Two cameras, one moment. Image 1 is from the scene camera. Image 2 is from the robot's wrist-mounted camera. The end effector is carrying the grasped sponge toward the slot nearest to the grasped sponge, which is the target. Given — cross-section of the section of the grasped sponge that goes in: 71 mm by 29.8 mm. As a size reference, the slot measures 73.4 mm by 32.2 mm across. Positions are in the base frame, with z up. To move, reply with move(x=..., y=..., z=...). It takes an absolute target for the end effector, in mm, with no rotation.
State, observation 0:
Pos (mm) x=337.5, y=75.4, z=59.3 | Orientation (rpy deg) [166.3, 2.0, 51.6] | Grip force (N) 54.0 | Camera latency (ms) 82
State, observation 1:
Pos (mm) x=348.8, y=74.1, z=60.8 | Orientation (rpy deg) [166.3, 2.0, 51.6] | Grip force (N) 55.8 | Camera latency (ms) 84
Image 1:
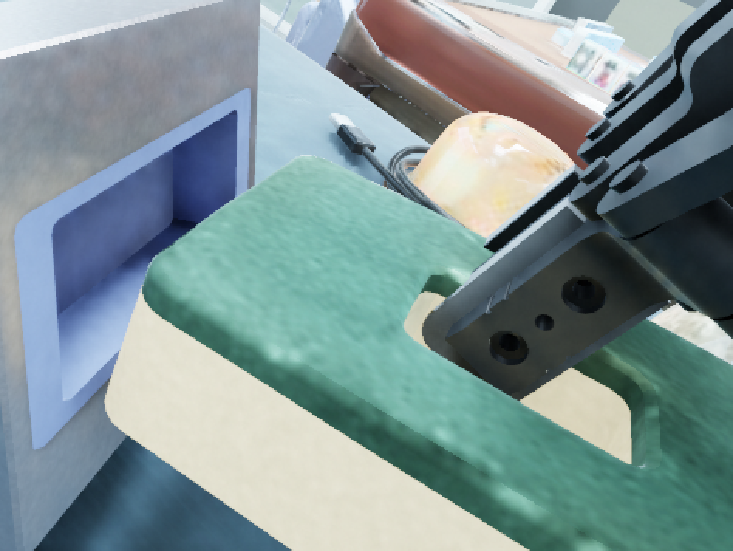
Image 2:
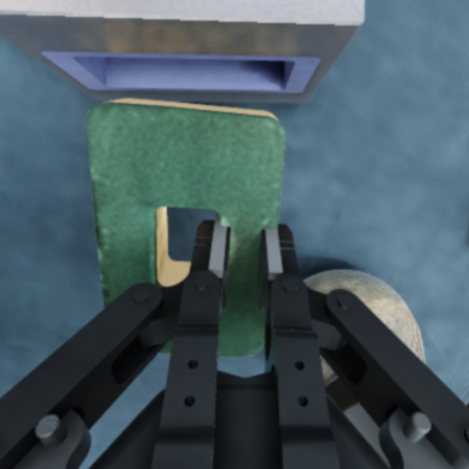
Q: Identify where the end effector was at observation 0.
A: x=337.5, y=75.4, z=59.3
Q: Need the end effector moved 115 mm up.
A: move(x=348.8, y=74.1, z=175.8)
